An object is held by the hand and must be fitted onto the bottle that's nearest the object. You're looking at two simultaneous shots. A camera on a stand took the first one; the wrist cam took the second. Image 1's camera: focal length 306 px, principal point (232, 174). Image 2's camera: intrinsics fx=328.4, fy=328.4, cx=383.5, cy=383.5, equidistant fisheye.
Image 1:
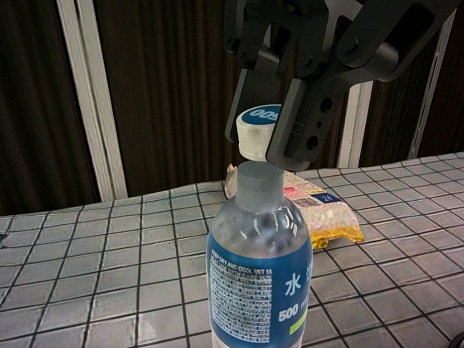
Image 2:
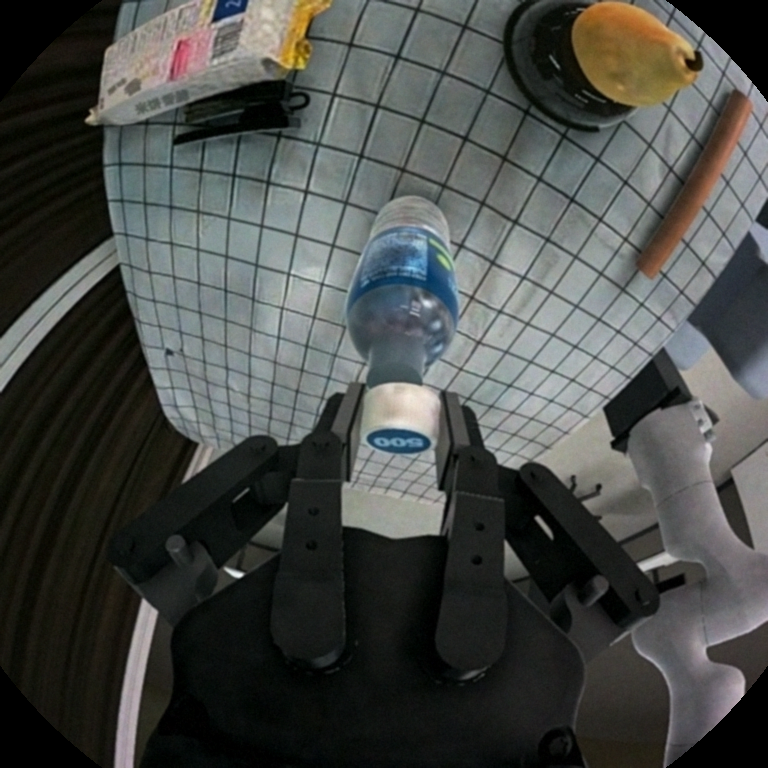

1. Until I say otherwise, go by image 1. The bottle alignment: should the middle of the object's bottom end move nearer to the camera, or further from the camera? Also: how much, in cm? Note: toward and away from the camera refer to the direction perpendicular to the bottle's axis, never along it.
Further, 0.18 cm
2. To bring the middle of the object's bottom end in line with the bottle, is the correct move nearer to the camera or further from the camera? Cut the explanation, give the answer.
Further
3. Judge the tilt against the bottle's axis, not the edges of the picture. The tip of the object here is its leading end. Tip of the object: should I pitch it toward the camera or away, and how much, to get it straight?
Toward, 6°
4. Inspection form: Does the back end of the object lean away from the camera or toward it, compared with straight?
The back end leans 6° toward the camera.
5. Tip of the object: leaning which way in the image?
Right
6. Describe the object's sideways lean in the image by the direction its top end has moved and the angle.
Left, 7°
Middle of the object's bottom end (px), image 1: (270, 146)
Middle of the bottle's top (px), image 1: (260, 168)
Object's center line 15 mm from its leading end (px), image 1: (267, 118)
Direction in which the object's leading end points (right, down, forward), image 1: [0.15, 0.85, 0.51]
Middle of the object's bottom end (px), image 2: (402, 403)
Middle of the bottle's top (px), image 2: (394, 382)
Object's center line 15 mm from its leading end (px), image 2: (399, 437)
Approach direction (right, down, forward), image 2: [0.10, -0.73, 0.67]
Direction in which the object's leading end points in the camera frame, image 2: [0.10, -0.84, 0.54]
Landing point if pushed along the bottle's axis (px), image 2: (404, 380)
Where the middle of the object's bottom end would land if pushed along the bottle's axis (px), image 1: (269, 170)
